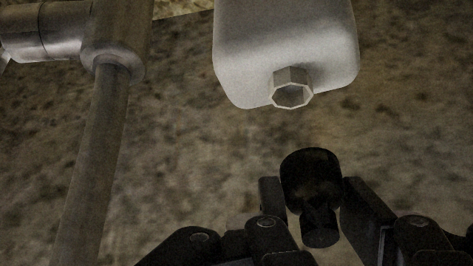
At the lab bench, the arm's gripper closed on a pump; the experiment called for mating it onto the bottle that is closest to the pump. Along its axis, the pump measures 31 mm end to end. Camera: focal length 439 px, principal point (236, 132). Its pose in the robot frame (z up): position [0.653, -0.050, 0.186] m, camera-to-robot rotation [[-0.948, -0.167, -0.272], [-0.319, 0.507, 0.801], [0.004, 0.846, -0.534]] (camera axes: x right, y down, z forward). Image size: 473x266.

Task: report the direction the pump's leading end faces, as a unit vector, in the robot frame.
[-0.03, 0.15, -0.99]
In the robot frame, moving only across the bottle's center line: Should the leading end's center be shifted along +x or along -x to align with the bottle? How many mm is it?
+x, 3 mm
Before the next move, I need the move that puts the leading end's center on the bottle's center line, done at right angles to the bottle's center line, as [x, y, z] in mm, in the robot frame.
[3.3, 3.7, 0.0]
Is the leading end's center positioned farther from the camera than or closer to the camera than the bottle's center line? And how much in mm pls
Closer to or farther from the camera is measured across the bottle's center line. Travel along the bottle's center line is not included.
closer, 2 mm
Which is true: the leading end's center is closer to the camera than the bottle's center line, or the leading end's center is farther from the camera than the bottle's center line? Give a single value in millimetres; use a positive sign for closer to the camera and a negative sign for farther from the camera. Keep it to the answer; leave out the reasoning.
2
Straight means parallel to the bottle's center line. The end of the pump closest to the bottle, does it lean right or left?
It leans left.
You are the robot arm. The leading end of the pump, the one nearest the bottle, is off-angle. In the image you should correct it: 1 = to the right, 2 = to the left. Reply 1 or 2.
1
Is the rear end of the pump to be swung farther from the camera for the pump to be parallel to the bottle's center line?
yes
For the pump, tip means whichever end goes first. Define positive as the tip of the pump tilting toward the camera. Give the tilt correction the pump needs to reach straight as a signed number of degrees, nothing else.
8.1
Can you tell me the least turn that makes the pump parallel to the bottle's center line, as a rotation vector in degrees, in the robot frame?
[-8, -2, 0]
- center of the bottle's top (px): (290, 96)
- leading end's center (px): (309, 167)
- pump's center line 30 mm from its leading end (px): (320, 238)
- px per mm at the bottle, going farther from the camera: 1.4
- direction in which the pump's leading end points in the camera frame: [-0.03, -0.76, 0.65]
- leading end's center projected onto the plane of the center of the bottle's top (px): (301, 93)
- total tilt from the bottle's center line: 8.6 degrees
